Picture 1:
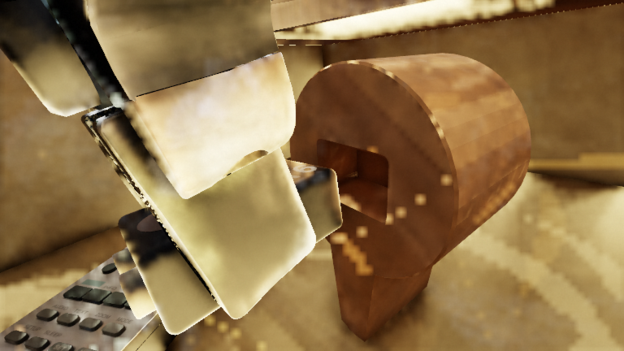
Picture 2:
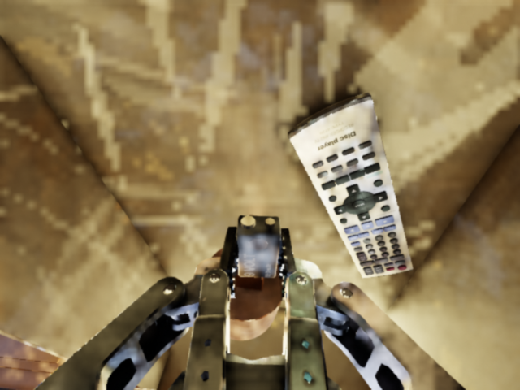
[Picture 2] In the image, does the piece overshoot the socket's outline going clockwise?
No.

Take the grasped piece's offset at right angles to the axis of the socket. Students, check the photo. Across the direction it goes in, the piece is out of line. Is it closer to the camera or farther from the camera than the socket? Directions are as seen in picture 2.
Farther

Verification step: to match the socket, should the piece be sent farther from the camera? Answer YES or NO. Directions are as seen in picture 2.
NO

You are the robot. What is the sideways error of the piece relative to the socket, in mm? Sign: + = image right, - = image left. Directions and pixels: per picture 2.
+7 mm

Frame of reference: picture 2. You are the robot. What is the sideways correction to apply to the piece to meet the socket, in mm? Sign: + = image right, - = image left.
-7 mm

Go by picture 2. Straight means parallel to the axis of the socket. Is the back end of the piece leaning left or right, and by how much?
Left, 4.9°

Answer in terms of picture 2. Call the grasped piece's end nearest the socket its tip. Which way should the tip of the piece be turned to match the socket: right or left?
Left

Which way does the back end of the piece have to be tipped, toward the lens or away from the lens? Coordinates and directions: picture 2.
Toward the lens

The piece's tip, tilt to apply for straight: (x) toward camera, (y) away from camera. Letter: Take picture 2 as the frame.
y

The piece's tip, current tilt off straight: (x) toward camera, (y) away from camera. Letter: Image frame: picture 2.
x
